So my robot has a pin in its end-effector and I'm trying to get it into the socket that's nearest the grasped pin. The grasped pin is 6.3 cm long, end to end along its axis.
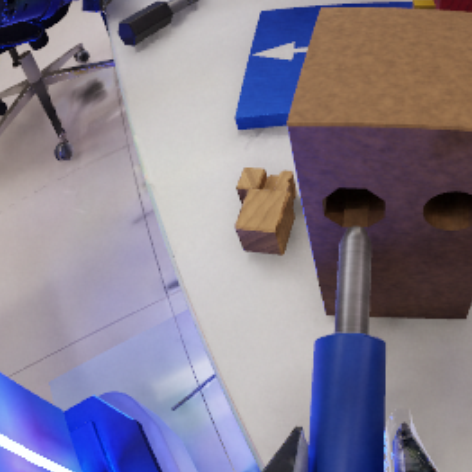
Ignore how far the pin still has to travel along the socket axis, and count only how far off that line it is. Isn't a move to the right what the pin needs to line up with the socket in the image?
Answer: No

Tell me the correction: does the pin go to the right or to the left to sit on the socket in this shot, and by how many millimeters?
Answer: To the left, 1.2 millimeters

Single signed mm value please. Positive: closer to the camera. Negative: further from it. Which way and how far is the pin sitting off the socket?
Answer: 5.2

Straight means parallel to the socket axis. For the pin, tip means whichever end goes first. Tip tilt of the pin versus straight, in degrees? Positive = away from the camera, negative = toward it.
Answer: -7°

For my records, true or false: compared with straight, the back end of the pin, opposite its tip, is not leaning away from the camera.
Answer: False
